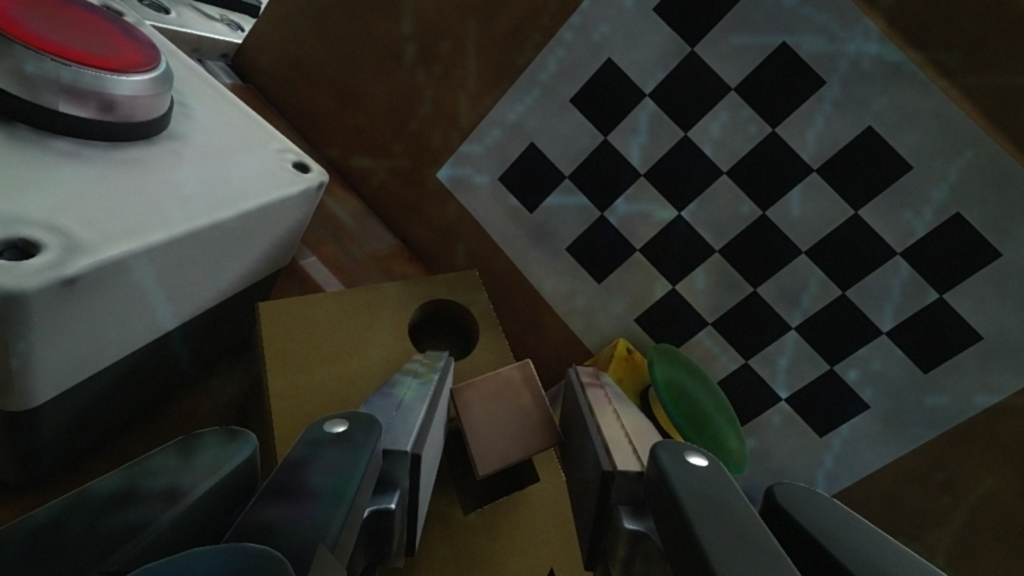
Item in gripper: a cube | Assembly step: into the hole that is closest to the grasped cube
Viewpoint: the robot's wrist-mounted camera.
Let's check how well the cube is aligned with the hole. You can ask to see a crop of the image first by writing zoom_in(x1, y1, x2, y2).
zoom_in(370, 296, 650, 576)
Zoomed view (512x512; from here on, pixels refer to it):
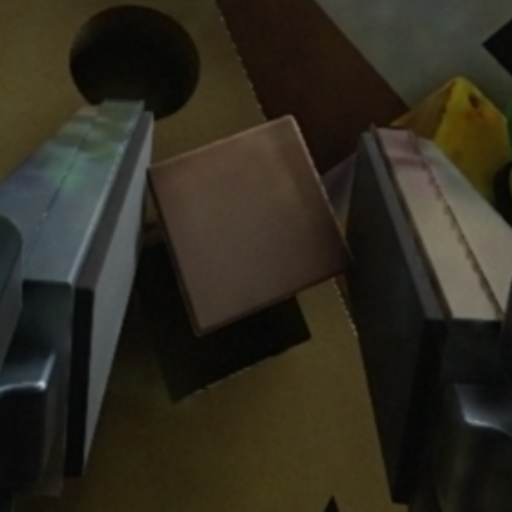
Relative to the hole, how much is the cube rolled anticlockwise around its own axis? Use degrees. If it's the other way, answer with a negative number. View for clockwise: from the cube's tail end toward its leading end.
0
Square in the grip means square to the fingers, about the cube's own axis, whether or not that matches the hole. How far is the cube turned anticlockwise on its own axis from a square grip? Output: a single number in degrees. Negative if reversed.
26
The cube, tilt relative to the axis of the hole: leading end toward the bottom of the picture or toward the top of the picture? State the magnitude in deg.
8° up
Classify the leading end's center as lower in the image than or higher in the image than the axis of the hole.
higher
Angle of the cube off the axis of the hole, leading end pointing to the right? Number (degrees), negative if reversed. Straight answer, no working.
13
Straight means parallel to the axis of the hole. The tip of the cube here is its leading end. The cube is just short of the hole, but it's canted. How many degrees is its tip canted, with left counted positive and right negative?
-13°
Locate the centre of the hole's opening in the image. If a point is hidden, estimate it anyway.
x=217, y=290
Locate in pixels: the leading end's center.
x=238, y=238
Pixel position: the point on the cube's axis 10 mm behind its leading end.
x=243, y=228
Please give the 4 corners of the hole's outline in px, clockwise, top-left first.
x=121, y=241, x=255, y=194, x=312, y=338, x=171, y=405
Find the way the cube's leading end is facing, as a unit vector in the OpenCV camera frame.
[-0.09, 0.45, 0.89]
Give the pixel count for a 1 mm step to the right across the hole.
6.9
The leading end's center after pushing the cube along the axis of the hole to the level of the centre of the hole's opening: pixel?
x=230, y=245
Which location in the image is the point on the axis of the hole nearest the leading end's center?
x=225, y=284
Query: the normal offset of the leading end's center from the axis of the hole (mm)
7
